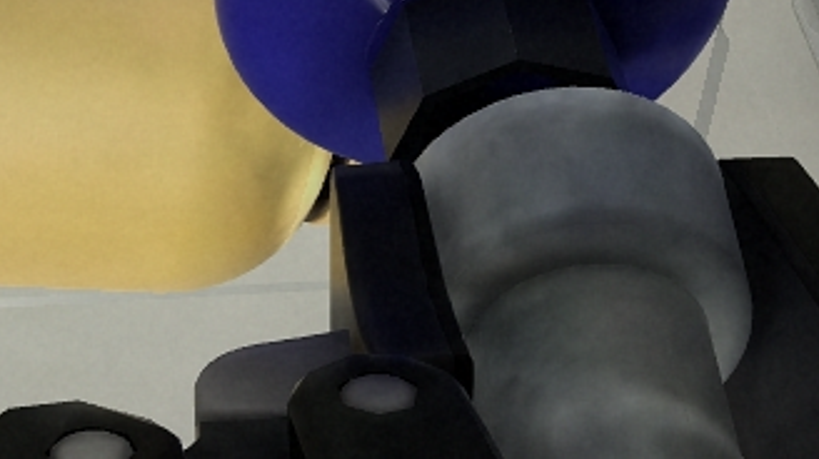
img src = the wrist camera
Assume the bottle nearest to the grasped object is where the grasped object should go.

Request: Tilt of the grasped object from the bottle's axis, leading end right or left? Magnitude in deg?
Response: Right, 1°
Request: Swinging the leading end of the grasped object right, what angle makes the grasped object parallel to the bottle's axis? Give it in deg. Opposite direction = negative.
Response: -1
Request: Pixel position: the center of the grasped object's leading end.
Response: (556, 209)
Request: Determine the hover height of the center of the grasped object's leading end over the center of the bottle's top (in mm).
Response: 7.3 mm
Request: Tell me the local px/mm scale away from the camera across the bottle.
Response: 7.6
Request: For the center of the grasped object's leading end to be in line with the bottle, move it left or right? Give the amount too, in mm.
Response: Left, 2.1 mm
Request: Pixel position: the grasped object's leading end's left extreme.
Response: (397, 245)
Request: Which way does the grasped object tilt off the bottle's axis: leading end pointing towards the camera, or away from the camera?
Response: Away
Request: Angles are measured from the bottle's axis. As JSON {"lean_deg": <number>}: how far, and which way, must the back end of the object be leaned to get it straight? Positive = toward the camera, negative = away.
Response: {"lean_deg": -5}
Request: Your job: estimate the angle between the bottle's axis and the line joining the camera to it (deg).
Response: 48°
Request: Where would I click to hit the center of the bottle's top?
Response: (516, 151)
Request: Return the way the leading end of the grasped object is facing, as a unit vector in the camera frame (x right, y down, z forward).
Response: [-0.02, -0.57, 0.82]
